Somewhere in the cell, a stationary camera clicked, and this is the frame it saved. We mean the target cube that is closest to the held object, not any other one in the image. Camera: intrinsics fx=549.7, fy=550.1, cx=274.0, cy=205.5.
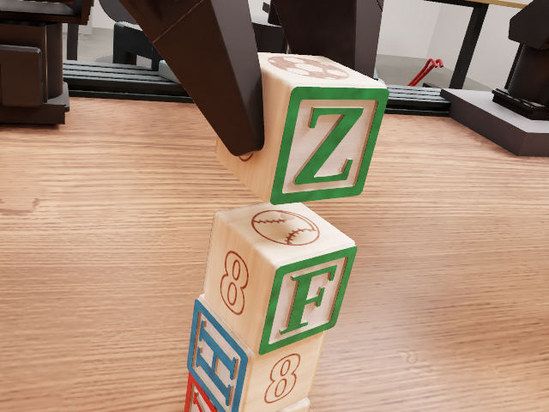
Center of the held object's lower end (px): (286, 176)
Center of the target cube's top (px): (285, 226)
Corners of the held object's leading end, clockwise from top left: (212, 157), (300, 152), (362, 196), (267, 207)
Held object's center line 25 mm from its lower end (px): (304, 85)
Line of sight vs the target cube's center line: 62°
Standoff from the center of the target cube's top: 14.0 mm
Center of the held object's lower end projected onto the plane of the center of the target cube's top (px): (277, 221)
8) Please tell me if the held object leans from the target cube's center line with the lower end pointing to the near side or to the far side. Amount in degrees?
Near side, 1°
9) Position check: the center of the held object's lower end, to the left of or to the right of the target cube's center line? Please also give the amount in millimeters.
Left, 2.5 mm
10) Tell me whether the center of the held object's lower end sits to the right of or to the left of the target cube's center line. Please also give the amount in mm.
Left, 2.5 mm
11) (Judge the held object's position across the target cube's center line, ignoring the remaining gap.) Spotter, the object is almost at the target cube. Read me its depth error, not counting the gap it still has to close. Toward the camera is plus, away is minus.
-1.7 mm
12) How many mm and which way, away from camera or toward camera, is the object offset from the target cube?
1.7 mm away from the camera.
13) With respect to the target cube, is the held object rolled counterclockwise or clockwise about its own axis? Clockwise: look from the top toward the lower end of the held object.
Clockwise
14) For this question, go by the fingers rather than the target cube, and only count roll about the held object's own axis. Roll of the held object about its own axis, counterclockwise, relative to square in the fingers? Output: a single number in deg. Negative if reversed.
-6
